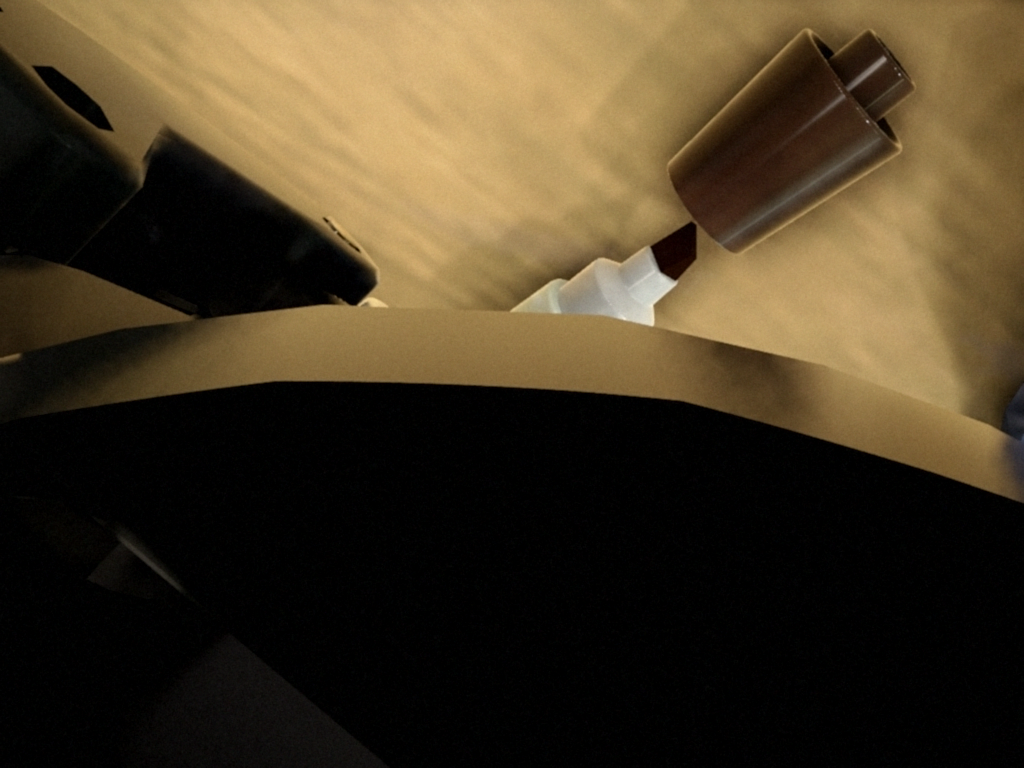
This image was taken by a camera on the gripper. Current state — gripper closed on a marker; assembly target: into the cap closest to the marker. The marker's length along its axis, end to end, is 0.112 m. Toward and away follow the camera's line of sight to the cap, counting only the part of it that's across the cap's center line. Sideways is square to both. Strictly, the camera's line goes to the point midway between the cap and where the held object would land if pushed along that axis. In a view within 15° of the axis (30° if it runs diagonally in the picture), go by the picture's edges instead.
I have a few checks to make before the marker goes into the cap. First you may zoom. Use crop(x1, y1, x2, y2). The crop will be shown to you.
crop(570, 90, 820, 340)
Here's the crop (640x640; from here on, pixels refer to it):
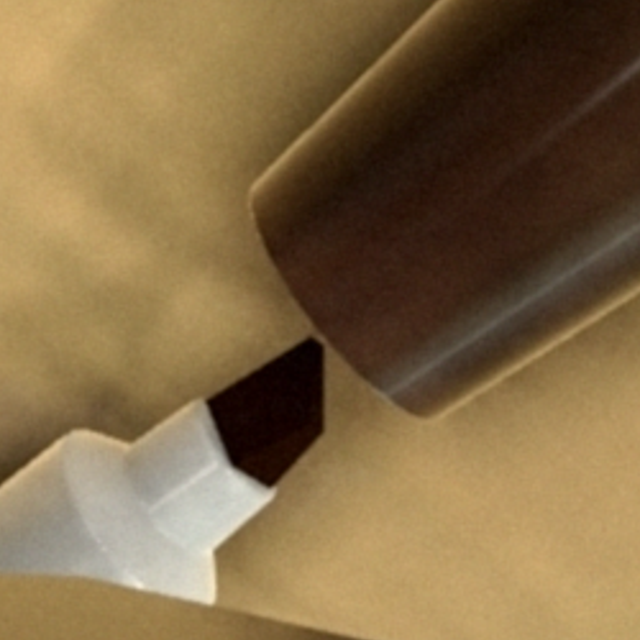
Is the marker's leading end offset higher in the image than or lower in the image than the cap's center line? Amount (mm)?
2.0 mm lower
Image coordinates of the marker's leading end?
(328, 365)
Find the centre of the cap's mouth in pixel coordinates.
(346, 302)
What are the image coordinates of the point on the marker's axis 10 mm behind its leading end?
(184, 477)
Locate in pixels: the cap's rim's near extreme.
(316, 324)
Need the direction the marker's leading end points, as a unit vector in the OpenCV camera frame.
[0.69, -0.54, -0.49]
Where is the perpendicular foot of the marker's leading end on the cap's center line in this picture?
(303, 336)
